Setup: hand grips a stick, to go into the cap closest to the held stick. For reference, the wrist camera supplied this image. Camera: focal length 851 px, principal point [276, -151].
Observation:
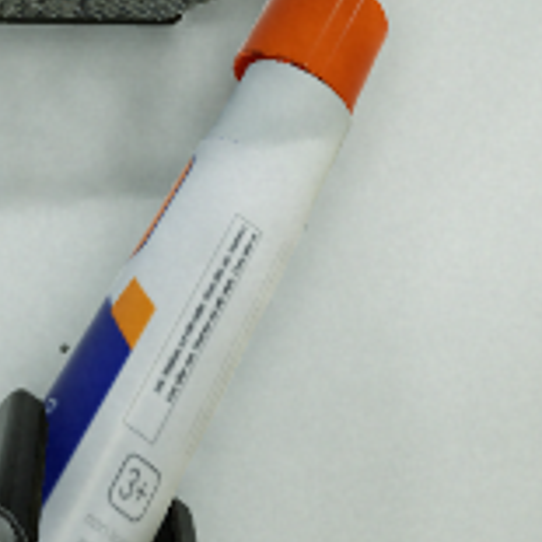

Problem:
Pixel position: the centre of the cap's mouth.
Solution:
[288, 93]
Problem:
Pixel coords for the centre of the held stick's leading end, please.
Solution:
[297, 99]
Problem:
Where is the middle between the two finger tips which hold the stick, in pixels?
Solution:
[58, 508]
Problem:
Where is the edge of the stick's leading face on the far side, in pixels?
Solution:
[285, 121]
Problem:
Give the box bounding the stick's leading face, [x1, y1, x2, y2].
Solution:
[246, 60, 351, 137]
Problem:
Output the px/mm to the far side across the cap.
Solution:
2.2
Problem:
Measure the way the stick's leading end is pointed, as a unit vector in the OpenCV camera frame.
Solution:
[0.46, -0.62, 0.63]
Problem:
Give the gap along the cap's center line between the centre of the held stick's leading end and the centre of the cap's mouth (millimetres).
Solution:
0.6 mm
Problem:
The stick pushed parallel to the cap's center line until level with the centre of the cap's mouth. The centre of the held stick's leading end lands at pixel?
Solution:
[298, 97]
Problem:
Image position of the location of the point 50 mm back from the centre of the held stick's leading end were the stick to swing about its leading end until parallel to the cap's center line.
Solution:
[177, 336]
